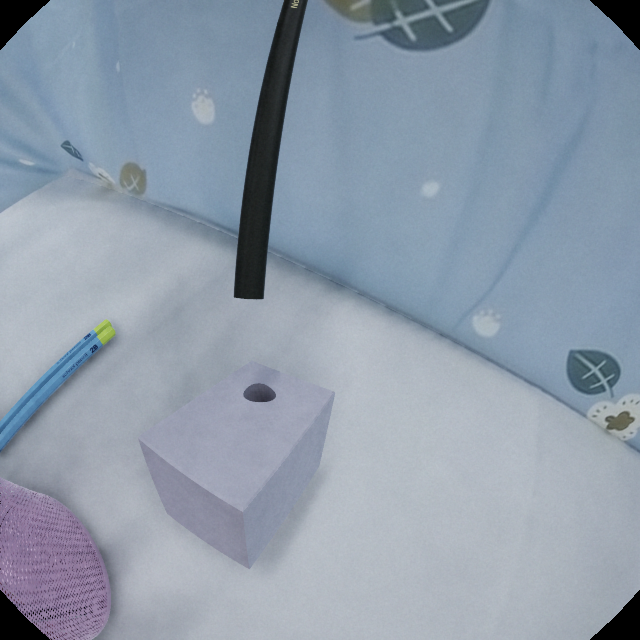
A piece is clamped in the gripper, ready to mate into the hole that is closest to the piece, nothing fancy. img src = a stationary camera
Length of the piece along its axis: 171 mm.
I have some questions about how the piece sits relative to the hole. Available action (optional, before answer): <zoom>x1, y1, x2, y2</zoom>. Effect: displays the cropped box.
<zoom>20, 130, 370, 480</zoom>
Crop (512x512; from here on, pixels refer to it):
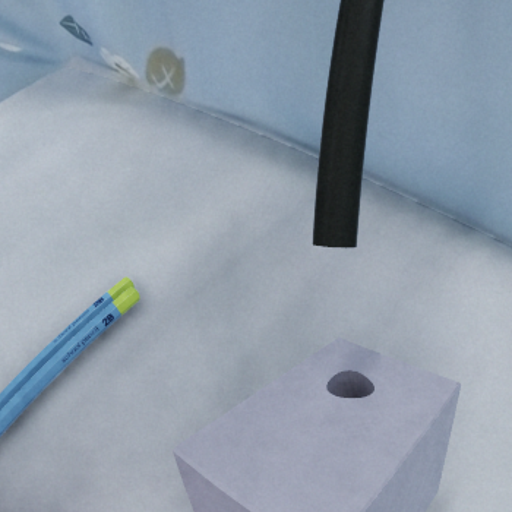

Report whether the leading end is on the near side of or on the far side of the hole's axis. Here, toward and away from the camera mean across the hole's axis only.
near side

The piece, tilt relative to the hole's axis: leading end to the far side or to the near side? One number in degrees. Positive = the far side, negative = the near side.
-10

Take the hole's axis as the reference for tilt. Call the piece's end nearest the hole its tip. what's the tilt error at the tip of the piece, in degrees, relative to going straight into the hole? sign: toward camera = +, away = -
+10°

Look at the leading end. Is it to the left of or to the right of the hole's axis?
left

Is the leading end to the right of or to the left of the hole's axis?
left

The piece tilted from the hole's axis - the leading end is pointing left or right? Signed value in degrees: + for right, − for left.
0
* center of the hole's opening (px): [350, 384]
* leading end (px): [334, 244]
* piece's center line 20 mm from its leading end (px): [345, 121]
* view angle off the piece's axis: 83°
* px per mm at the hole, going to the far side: 3.0
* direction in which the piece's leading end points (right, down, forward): [-0.10, 0.98, 0.19]
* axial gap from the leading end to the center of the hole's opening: 28.9 mm
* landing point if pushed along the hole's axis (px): [329, 390]
